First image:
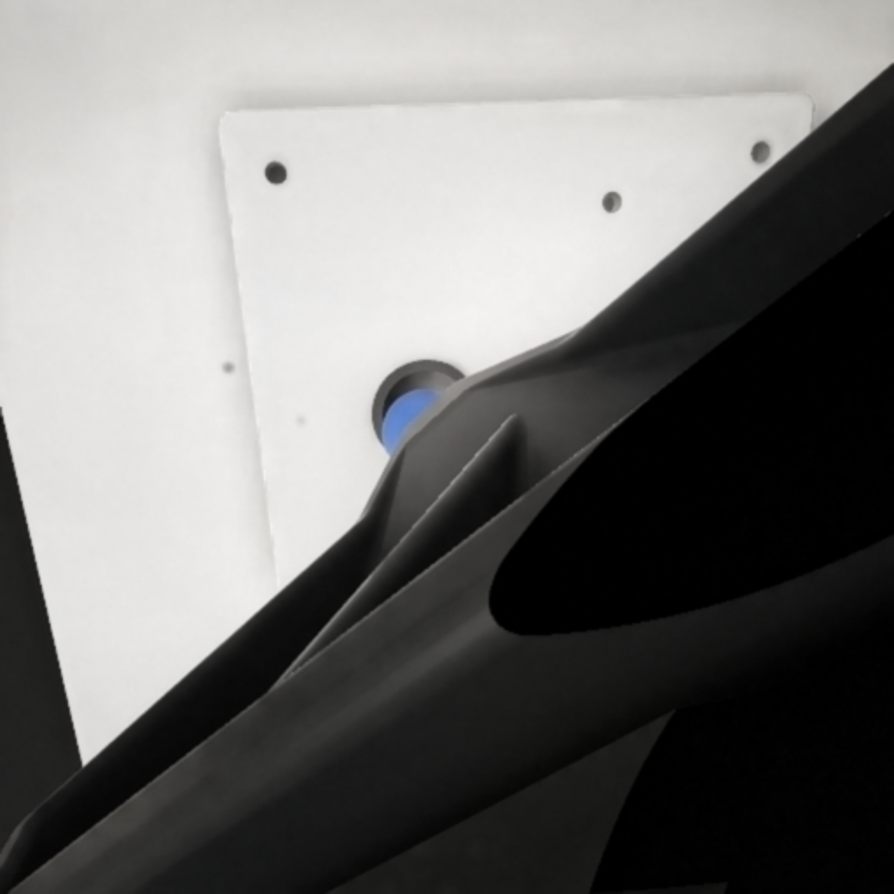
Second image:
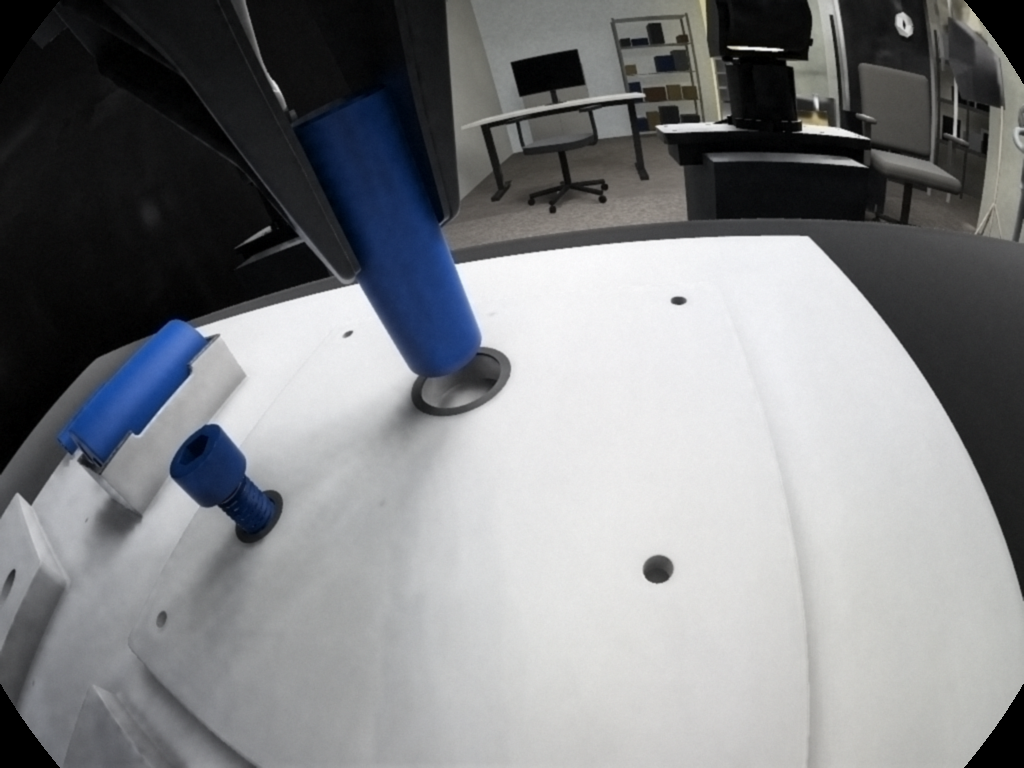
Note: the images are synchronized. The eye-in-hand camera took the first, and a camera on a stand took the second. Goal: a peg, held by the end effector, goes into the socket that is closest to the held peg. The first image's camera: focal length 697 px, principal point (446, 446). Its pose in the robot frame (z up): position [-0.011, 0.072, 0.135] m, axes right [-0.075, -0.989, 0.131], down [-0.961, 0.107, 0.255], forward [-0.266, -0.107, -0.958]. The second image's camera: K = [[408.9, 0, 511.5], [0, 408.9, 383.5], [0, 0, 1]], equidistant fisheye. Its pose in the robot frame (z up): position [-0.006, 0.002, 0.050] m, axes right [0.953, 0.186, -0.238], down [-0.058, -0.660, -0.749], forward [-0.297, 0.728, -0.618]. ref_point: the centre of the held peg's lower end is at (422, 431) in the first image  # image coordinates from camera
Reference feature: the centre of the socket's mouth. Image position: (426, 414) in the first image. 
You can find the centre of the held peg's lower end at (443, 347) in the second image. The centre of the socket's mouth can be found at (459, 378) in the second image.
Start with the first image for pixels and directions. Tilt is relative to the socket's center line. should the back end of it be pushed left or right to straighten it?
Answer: left
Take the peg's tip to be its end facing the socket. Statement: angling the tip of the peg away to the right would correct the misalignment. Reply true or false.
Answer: true
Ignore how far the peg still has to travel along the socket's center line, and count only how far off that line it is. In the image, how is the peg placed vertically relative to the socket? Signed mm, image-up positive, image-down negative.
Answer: -1.7 mm
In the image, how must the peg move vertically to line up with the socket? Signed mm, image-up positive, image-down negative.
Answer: +1.7 mm
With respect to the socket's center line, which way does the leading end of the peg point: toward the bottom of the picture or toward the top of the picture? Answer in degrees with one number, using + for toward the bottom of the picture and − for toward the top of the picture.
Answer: 4
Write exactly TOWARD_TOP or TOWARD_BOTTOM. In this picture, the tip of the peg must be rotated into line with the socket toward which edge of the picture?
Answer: TOWARD_TOP
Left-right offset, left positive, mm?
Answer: 1.4 mm
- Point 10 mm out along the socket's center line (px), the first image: (432, 425)
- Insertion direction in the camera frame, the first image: [-0.13, -0.26, 0.96]
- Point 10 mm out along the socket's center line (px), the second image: (443, 338)
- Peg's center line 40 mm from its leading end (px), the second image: (355, 161)
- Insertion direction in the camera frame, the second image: [0.24, 0.75, 0.62]
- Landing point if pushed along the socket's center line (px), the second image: (454, 374)
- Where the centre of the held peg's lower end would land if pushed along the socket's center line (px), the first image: (419, 422)
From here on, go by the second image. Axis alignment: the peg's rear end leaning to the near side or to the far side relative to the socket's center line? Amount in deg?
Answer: Near side, 11°
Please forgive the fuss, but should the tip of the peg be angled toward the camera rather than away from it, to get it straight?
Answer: Yes
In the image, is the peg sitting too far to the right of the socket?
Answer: No
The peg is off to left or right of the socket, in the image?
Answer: Left
